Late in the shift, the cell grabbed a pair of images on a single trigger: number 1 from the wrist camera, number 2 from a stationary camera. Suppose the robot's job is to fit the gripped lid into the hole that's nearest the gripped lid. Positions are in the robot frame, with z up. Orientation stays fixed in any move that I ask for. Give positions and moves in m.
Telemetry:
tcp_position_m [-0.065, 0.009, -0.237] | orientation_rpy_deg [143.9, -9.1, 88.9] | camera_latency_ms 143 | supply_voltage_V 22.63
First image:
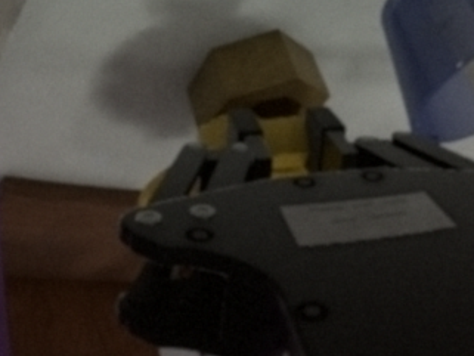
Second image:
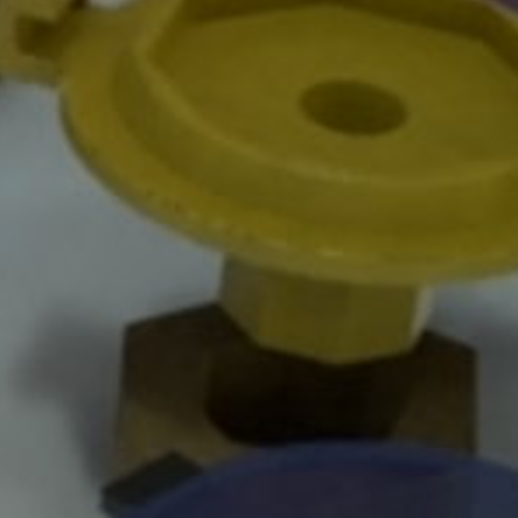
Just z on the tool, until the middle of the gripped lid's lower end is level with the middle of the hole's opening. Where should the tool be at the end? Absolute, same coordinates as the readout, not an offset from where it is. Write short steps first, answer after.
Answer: Now at [-0.065, 0.009, -0.237]
Move by [0.000, 0.000, -0.003]
x: -0.065 + 0.000 = -0.065
y: 0.009 + 0.000 = 0.009
z: -0.237 - 0.003 = -0.240
Answer: [-0.065, 0.009, -0.240]

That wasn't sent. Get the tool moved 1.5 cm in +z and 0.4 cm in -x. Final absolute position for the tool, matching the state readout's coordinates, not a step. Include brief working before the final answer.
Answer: Now at [-0.065, 0.009, -0.237]
Move by [-0.004, 0.000, 0.015]
x: -0.065 - 0.004 = -0.069
y: 0.009 + 0.000 = 0.009
z: -0.237 + 0.015 = -0.222
Answer: [-0.069, 0.009, -0.222]
